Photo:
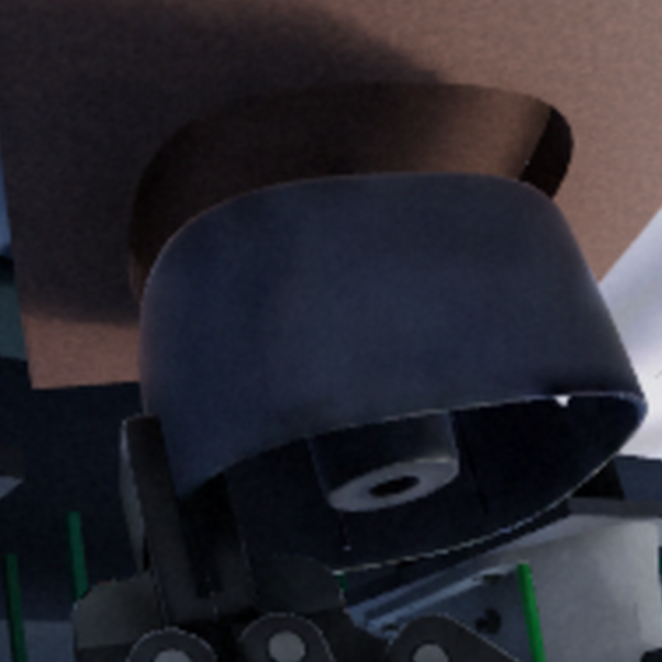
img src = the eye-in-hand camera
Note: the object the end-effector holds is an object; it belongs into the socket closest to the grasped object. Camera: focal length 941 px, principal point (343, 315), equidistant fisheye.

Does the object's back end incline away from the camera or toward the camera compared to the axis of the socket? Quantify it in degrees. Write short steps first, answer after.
If it were straight, the object would be seen about 62° from end-on
It's seen about 60° from end-on
Its back end leans 62 - 60 = 2° toward the camera, so its leading end points away from the camera
Final answer: 2° toward
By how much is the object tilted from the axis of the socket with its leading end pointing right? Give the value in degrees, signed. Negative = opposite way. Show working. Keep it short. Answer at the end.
Leading end at (342, 292)
30 mm back along its center line: (380, 435)
If it were straight, that would be at (376, 437)
The difference has a component of 4.3 px right
At about 5.64 px/mm, that's 4.3 / 5.64 = 0.8 mm
Its back end leans asin(0.8 / 30) = 2° that way, so its leading end points left
Final answer: -2
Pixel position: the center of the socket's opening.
(347, 230)
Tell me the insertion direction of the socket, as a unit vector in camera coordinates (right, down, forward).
[-0.20, -0.87, 0.45]
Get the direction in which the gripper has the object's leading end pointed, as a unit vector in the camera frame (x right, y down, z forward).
[-0.22, -0.85, 0.47]
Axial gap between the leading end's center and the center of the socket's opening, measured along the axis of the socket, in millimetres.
13.4 mm
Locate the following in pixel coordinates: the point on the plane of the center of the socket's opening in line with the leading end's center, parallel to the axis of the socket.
(328, 234)
